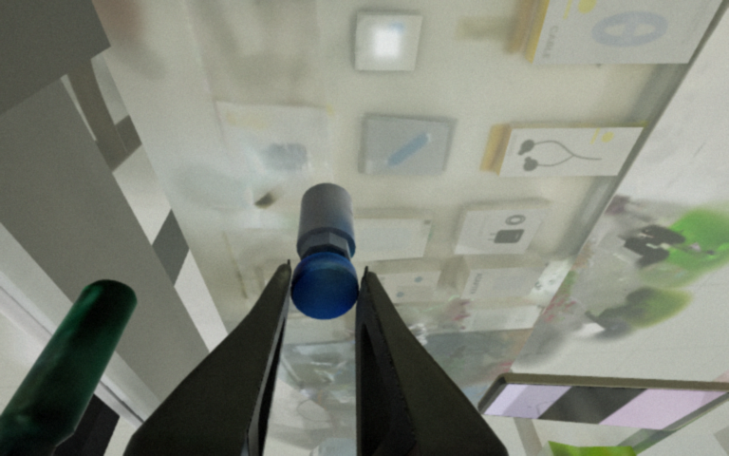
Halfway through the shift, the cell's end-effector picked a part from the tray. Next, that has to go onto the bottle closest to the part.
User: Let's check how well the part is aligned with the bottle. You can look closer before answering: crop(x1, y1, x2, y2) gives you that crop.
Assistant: crop(280, 210, 380, 310)
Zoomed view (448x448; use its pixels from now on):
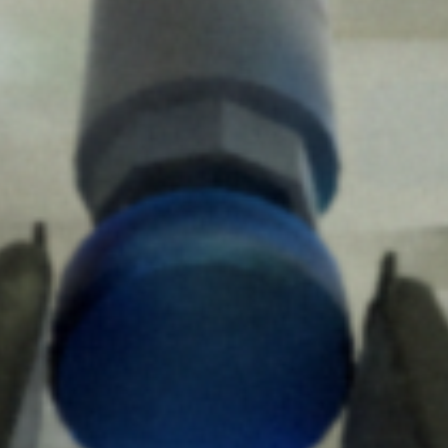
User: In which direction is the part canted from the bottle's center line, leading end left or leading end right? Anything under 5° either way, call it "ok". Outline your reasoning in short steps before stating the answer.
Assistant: Leading end at [201, 314]
10 mm back along its center line: [203, 383]
If it were straight, that would be at [200, 405]
The difference has a component of 2.9 px right
At about 11.96 px/mm, that's 2.9 / 11.96 = 0.2 mm
Its back end leans asin(0.2 / 10) = 1° that way, so its leading end points left
=> ok
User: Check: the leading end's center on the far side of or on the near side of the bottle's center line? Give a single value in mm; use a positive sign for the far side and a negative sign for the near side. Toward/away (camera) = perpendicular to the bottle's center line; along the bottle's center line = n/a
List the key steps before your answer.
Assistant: Leading end at [201, 314], bottle at [207, 231]
Gap along the axis ≈ 7.0 mm
Pushed straight on, it lands at [203, 255]
Its miss has a component of 23.7 px to the far side
Scale that way ≈ 7.37 px/mm
Offset = 23.7 / 7.37 = 3.2 mm
=> 3.2
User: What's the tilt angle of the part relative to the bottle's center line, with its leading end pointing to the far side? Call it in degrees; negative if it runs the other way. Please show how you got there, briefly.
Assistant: If it were straight, the part would be seen about 50° from end-on
It's seen about 35° from end-on
Its back end leans 50 - 35 = 15° to the near side, so its leading end points to the far side
=> 15
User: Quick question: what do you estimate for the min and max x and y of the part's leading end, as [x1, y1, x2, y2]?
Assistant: [54, 189, 346, 428]
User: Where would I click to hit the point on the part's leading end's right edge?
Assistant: [346, 312]
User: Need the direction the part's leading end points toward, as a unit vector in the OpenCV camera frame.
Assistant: [-0.11, -0.45, 0.88]
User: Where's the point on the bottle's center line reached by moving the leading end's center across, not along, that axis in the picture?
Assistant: [206, 290]
